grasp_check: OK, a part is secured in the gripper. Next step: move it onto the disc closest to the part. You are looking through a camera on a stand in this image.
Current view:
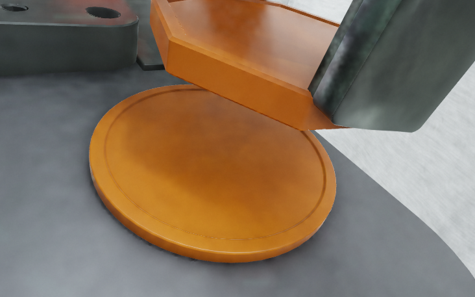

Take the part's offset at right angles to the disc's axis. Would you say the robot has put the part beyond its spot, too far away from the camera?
Yes
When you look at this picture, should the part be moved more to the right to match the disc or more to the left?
left
